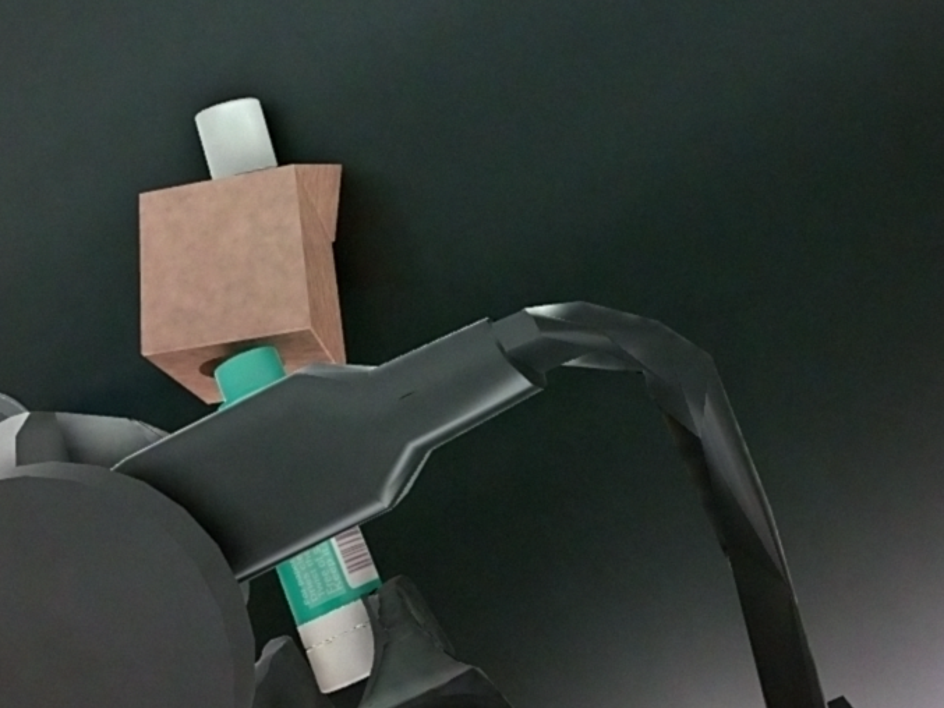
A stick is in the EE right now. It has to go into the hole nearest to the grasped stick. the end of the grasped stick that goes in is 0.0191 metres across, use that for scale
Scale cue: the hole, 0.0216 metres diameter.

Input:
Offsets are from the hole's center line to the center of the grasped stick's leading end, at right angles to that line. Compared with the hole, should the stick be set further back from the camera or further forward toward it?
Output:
Further back

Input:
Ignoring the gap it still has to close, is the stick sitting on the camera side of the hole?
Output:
Yes

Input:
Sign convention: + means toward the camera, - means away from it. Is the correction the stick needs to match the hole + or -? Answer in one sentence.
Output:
The correction is -.

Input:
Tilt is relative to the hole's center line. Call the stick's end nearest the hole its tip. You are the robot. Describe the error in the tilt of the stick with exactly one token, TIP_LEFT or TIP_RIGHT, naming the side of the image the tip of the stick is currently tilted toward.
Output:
TIP_LEFT

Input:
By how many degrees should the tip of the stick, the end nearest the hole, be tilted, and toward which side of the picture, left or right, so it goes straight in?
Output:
17° to the right

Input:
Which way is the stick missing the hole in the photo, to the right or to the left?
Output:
It's missing it to the right.

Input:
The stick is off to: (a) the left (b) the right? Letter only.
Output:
b

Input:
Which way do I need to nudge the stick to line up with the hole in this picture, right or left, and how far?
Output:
Left, 1 mm
